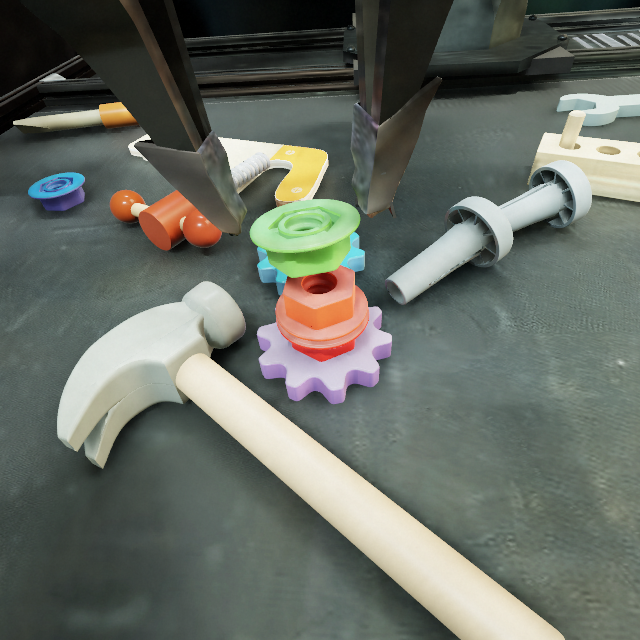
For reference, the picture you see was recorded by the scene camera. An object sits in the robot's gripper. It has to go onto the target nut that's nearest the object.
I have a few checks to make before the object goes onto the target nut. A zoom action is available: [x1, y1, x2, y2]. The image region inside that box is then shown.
[240, 180, 410, 350]
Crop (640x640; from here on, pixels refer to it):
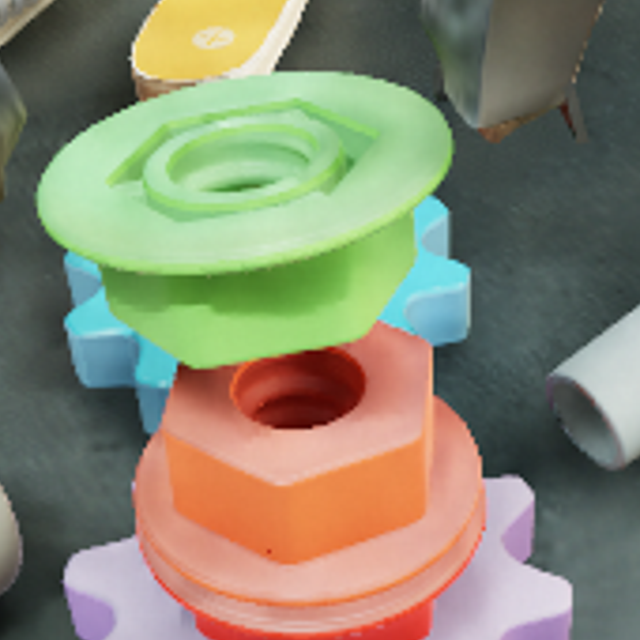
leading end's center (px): [264, 286]
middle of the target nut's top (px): [299, 382]
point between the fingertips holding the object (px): [246, 195]
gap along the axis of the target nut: 12.6 mm
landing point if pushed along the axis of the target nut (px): [275, 397]
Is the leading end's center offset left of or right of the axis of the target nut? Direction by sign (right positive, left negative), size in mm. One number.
-2.4
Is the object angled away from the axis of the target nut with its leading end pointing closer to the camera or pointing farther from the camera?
closer
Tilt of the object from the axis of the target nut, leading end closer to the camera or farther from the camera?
closer
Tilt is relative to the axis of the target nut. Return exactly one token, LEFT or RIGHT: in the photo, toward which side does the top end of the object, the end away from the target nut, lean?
LEFT
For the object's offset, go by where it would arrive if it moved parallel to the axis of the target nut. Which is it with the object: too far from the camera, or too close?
Too close to the camera, 1.9 mm.
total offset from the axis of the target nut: 3.0 mm
